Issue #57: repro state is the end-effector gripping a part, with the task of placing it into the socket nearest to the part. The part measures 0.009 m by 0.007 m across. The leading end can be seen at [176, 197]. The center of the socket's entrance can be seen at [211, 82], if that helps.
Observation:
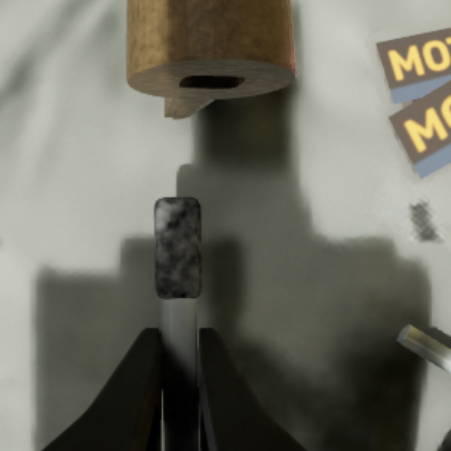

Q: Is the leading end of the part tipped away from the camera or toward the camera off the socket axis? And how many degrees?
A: 1 degree toward
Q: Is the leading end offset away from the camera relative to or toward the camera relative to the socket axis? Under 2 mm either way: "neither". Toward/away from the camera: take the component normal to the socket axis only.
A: Away
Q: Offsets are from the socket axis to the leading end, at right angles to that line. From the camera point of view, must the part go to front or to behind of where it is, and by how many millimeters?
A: To front, 4.2 mm
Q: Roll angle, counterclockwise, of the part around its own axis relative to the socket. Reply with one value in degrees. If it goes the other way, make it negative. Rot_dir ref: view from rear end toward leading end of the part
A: 4
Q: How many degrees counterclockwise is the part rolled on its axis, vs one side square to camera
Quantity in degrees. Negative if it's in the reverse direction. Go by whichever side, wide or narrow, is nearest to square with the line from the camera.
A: -5
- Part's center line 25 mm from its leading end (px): [178, 322]
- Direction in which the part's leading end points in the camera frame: [-0.02, -0.98, 0.20]
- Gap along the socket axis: 21.8 mm
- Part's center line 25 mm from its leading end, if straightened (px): [180, 323]
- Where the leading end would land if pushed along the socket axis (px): [174, 88]
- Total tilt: 1 degree
